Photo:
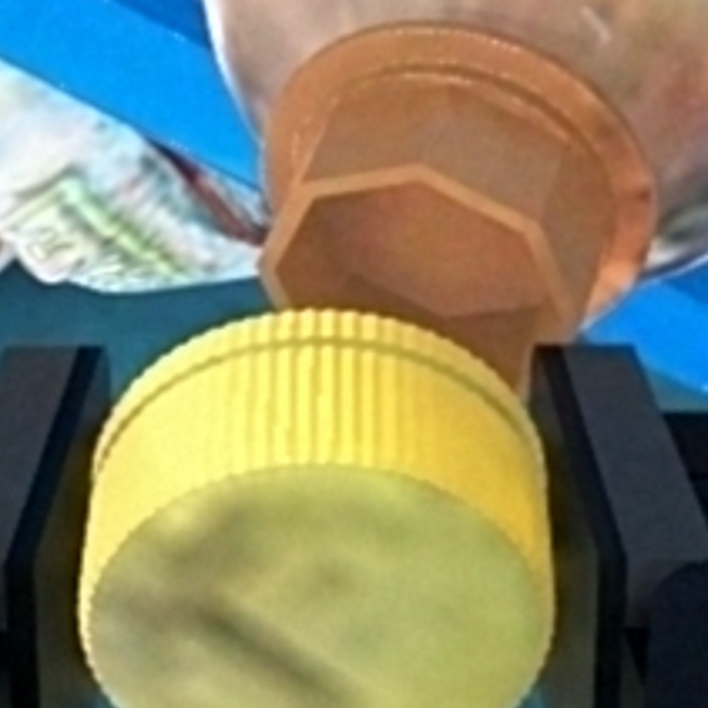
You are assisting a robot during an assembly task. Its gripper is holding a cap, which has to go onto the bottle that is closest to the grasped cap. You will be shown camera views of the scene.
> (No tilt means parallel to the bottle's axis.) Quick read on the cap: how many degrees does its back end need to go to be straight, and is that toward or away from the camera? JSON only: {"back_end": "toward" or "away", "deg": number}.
{"back_end": "away", "deg": 9.3}
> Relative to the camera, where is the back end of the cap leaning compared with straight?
Toward the camera
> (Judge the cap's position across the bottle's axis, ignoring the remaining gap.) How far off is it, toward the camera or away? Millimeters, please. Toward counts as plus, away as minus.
+1.4 mm
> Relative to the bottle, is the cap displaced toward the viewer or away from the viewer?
Toward the viewer
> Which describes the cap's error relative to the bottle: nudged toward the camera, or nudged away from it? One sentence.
It's nudged toward the camera.
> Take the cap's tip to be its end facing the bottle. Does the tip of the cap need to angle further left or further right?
Further right
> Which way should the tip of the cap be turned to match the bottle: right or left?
Right
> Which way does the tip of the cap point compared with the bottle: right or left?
Left
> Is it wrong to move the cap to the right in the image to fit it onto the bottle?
No
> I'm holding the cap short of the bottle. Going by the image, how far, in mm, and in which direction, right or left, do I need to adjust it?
1.5 mm, right
